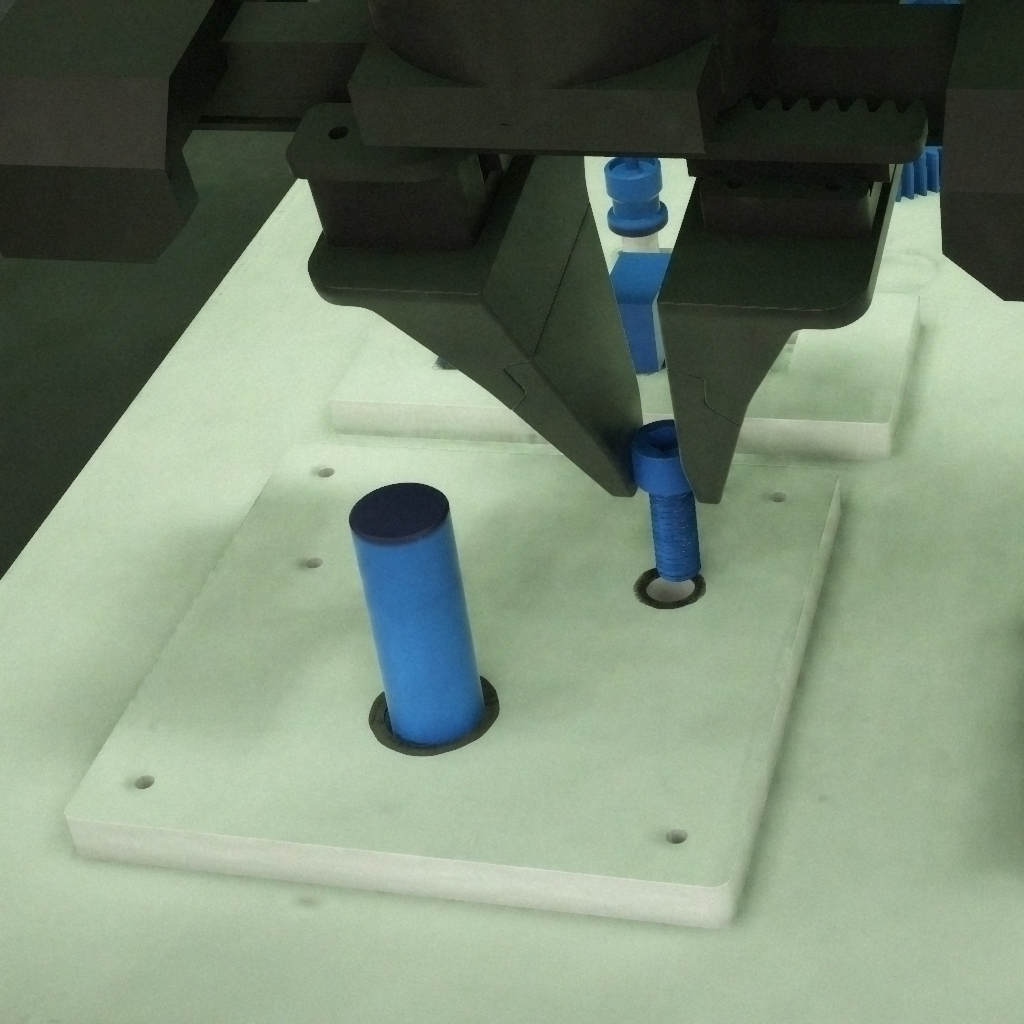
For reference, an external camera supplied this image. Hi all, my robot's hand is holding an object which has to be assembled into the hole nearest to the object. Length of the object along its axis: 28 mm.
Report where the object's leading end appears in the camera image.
[678, 568]
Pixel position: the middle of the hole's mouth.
[670, 586]
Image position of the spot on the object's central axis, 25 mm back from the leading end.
[667, 451]
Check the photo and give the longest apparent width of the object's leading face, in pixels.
45 px
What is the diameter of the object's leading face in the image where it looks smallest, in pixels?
27 px
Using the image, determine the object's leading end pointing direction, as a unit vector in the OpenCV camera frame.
[0.12, 0.81, 0.57]
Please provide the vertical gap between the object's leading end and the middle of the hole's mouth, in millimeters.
1 mm
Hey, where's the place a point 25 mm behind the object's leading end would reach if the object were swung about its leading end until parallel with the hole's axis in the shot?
[666, 451]
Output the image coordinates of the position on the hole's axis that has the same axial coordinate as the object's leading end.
[669, 581]
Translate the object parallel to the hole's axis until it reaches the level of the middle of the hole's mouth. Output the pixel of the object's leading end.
[679, 573]
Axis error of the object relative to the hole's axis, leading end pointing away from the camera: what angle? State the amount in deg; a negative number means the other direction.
0
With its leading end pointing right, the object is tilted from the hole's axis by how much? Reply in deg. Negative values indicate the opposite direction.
0
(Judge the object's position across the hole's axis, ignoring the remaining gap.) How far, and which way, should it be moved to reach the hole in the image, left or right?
2 mm left
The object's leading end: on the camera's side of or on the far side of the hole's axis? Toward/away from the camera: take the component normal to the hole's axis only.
far side
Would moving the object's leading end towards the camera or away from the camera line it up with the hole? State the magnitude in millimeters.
towards, 4 mm
